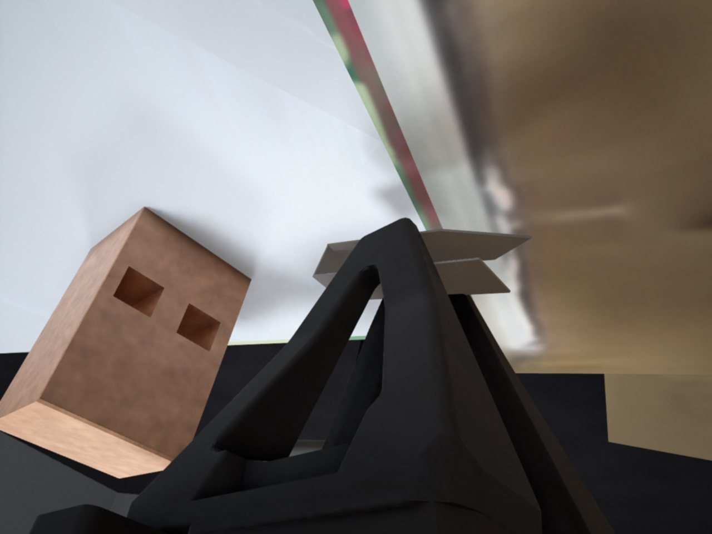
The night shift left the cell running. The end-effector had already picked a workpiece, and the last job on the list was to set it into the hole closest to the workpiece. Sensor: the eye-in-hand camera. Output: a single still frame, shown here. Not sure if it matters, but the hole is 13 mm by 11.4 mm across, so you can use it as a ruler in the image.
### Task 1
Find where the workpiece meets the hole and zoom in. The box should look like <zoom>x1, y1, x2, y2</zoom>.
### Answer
<zoom>160, 200, 440, 480</zoom>
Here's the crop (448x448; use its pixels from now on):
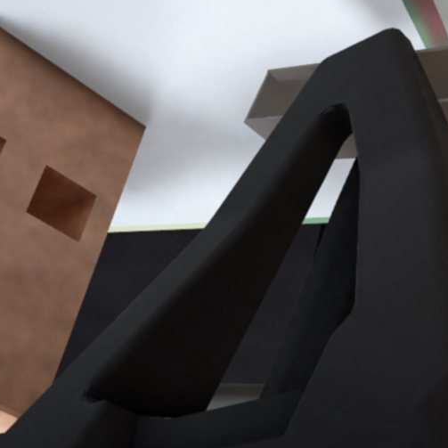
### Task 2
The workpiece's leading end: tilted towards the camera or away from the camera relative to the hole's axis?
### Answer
Away
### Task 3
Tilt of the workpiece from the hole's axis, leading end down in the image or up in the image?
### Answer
Up
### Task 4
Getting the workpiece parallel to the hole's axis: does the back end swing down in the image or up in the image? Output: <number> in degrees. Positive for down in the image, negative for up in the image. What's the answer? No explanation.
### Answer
-12
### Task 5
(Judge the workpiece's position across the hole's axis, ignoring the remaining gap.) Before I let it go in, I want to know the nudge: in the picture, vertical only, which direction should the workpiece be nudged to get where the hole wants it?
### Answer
Up
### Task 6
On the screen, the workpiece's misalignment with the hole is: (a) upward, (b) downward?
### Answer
(b) downward
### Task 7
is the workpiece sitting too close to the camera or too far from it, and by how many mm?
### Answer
too far from the camera, 2.6 mm
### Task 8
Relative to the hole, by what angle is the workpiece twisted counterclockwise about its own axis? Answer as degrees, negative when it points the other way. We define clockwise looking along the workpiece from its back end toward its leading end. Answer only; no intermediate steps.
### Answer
0
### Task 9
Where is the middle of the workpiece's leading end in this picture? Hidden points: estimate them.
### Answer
(279, 116)
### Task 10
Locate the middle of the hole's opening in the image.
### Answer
(62, 203)
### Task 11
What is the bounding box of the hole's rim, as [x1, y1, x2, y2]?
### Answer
[25, 164, 96, 242]
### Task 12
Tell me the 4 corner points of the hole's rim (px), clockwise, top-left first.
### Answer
(46, 164), (96, 195), (78, 242), (25, 211)
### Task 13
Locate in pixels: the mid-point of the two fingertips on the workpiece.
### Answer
(391, 73)
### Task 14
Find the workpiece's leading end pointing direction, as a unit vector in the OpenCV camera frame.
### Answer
[-0.67, 0.06, 0.74]
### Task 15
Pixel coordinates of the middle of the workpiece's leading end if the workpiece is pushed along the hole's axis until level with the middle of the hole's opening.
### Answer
(76, 207)
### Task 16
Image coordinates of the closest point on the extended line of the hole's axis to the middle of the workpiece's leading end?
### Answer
(265, 110)
